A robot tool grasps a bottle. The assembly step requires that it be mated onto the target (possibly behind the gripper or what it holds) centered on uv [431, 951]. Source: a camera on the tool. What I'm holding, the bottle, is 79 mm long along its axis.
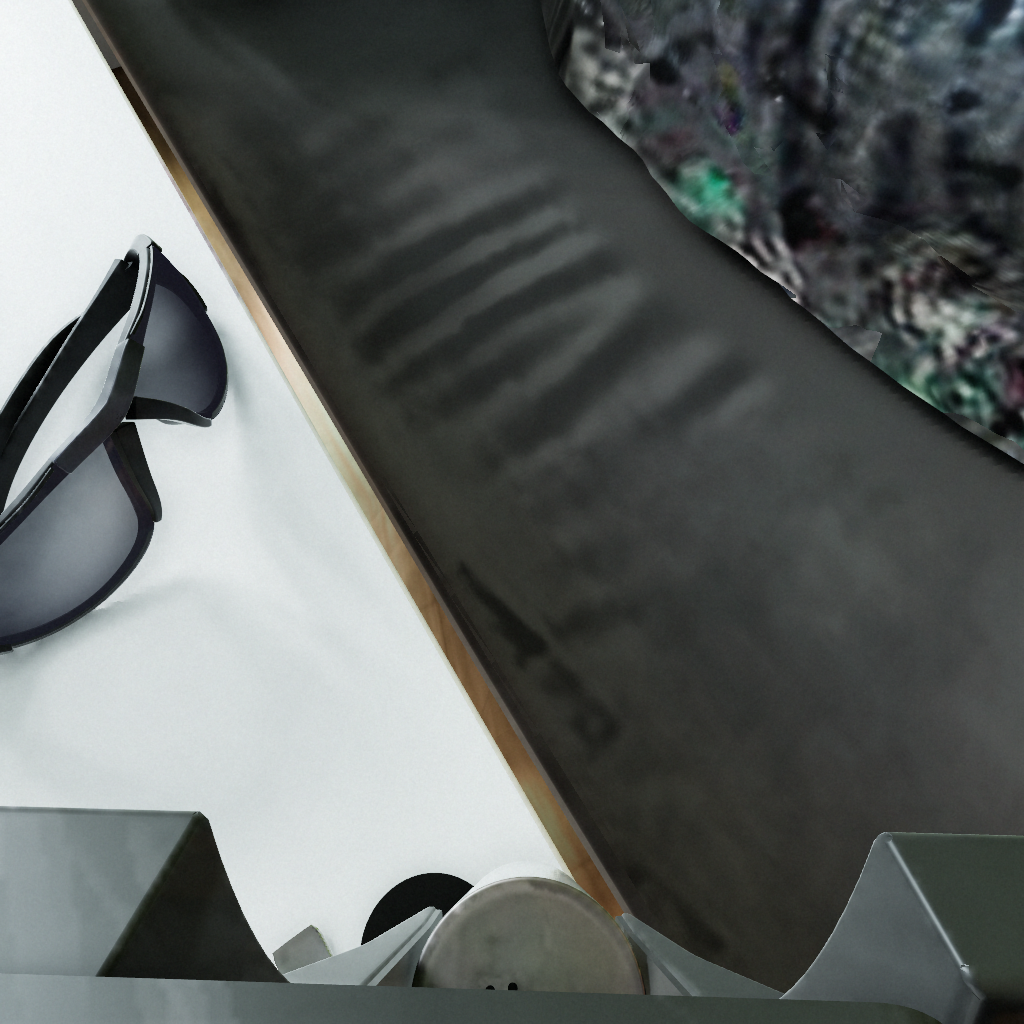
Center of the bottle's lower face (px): (527, 938)
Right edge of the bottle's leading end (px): (599, 938)
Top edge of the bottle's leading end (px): (526, 860)
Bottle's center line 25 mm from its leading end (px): (527, 953)
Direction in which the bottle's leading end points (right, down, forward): [0.02, 0.37, 0.93]
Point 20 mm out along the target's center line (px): (419, 956)
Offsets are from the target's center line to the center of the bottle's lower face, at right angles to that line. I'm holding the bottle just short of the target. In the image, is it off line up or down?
up
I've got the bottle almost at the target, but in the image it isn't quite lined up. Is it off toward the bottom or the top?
top
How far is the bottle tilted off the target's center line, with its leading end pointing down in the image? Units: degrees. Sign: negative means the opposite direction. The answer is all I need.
-4
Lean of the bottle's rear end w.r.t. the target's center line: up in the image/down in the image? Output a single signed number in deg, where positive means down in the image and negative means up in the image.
4
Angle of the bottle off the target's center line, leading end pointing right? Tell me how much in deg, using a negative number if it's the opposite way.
-1
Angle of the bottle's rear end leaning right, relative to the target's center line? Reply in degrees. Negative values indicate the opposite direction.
1
